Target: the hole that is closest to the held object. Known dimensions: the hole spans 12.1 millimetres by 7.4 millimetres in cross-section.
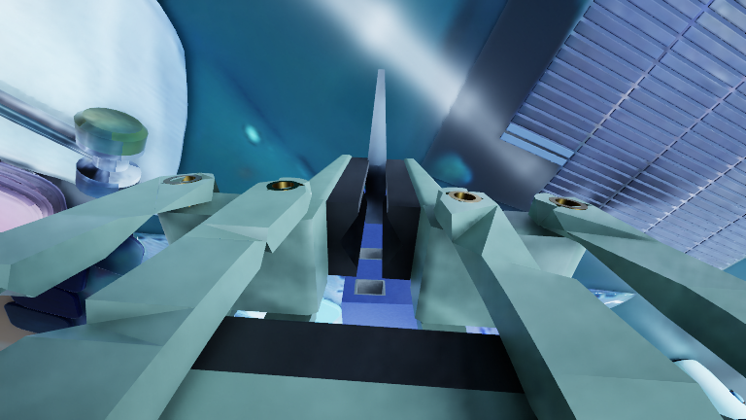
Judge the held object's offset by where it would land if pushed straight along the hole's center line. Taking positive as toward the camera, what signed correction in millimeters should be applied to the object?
-2 mm
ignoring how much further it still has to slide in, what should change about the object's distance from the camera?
make it farther
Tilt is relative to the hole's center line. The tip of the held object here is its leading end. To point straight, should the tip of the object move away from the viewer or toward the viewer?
away
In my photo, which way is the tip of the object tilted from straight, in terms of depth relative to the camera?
Toward the camera
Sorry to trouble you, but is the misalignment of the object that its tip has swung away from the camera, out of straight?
No
